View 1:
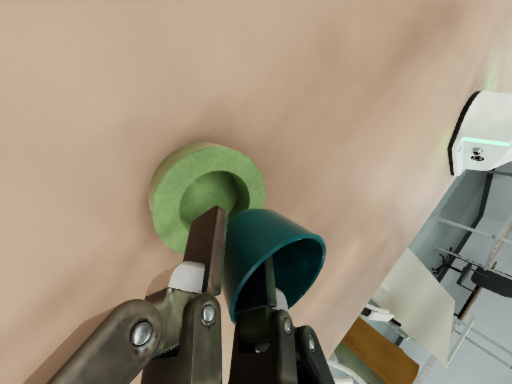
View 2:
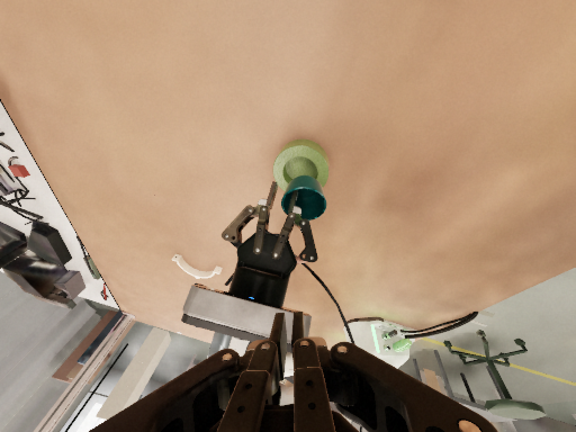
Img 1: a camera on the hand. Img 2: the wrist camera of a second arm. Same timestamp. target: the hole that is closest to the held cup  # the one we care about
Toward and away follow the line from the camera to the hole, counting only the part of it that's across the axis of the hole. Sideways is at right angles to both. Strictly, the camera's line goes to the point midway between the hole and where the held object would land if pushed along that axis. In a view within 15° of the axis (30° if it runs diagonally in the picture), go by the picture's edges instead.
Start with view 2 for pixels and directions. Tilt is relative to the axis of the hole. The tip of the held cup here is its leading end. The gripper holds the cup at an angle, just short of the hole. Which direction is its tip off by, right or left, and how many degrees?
Left, 5 degrees
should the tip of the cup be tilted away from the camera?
yes
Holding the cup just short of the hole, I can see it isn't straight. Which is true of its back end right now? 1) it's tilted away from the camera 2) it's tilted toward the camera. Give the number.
1
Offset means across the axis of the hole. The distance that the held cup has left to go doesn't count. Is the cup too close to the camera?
No.
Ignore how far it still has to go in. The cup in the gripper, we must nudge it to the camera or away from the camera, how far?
To the camera, 2.8 mm.
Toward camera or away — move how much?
2.8 mm toward the camera.
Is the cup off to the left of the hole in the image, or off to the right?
It's off to the right.
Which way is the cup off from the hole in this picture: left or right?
right
